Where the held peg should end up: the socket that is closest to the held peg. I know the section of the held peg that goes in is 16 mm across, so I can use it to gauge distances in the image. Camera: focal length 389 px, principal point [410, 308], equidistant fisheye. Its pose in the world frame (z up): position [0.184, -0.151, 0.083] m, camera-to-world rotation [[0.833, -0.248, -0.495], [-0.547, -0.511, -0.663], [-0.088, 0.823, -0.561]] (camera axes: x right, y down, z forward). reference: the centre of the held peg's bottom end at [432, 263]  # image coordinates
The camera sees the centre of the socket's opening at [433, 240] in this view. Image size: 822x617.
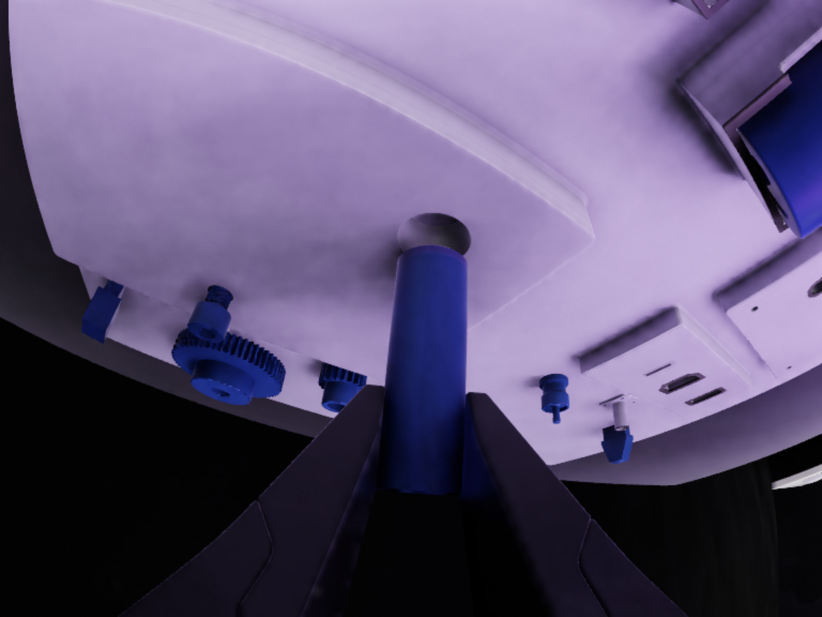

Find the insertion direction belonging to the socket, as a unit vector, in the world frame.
[0.00, 0.00, -1.00]

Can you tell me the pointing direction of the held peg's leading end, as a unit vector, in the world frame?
[0.07, 0.12, -0.99]

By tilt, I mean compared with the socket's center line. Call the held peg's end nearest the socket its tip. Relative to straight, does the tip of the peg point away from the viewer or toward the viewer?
toward

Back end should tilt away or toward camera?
toward

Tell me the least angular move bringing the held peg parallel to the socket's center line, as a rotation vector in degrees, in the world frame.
[-7, 4, 0]

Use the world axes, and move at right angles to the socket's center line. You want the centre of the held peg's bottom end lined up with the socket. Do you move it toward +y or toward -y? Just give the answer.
+y

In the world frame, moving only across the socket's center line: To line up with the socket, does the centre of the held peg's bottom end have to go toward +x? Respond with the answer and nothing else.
Yes

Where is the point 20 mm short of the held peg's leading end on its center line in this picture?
[427, 346]

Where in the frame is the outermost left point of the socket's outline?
[397, 238]

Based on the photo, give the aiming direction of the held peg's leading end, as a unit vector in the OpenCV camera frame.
[0.08, -0.89, 0.44]

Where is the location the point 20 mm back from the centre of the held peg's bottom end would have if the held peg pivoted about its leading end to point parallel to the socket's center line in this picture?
[427, 340]

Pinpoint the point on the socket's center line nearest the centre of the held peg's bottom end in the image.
[432, 256]

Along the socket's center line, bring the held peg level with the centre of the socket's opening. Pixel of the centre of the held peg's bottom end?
[433, 247]
